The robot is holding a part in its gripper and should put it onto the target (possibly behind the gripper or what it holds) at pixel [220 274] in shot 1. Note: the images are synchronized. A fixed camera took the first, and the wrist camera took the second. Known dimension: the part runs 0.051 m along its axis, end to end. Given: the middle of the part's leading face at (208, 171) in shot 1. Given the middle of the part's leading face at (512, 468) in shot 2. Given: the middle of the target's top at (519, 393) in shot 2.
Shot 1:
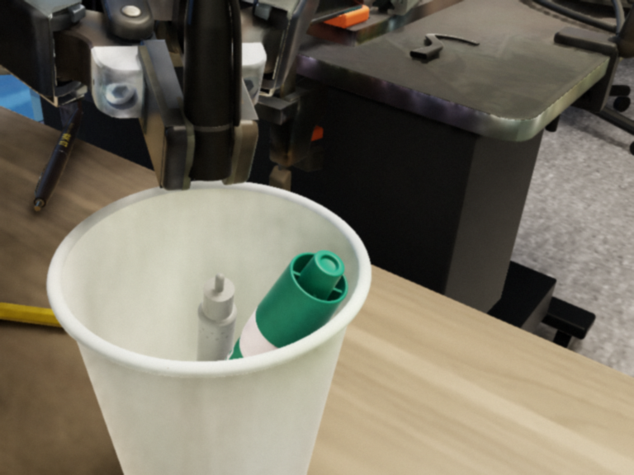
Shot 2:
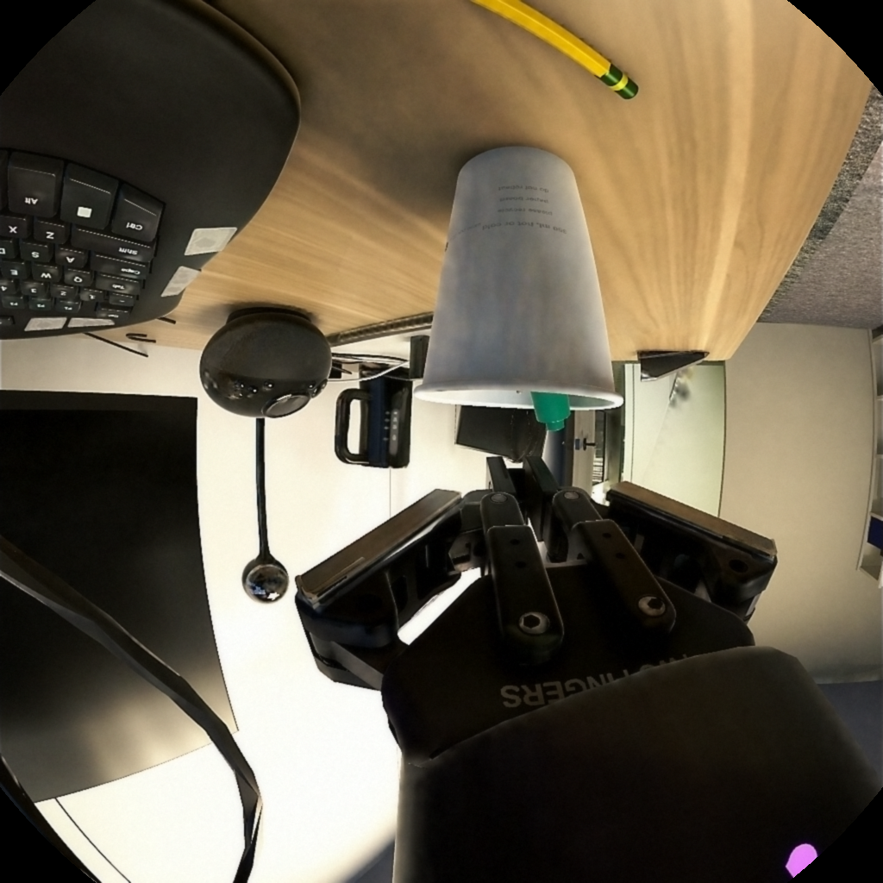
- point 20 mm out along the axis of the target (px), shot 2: (518, 439)
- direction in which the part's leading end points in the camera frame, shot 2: [-0.02, -1.00, 0.04]
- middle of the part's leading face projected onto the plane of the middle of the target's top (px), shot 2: (514, 393)
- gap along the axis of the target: 32.5 mm
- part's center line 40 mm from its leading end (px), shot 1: (208, 11)
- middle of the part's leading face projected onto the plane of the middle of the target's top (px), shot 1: (210, 273)
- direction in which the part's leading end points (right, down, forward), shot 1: [-0.08, 0.87, 0.48]
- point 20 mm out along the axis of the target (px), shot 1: (219, 213)

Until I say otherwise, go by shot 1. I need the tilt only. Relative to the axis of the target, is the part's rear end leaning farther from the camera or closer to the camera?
farther
